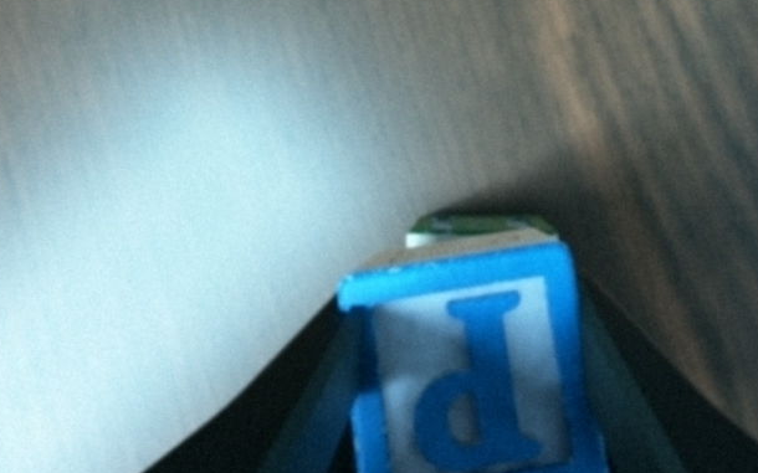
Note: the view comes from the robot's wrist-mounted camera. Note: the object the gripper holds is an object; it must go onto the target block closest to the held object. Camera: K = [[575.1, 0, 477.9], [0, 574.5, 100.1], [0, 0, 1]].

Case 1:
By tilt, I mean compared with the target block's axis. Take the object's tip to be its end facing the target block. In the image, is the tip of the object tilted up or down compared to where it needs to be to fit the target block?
down
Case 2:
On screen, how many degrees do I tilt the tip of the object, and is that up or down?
4°, up
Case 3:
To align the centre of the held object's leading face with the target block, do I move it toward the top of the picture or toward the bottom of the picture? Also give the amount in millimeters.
0.1 mm down
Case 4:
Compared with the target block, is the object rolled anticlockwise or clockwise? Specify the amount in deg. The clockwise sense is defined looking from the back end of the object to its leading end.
9 degrees anticlockwise
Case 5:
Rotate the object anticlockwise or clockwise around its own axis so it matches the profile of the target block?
clockwise
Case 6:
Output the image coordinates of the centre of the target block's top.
(482,309)
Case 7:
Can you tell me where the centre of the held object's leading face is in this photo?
(469,326)
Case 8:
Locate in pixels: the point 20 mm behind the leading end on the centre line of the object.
(470,358)
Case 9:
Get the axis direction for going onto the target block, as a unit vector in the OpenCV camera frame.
[-0.02, 0.10, 1.00]
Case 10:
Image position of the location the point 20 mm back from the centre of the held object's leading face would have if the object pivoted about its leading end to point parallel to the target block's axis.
(470,367)
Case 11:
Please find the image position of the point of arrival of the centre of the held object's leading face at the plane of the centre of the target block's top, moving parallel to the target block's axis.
(469,309)
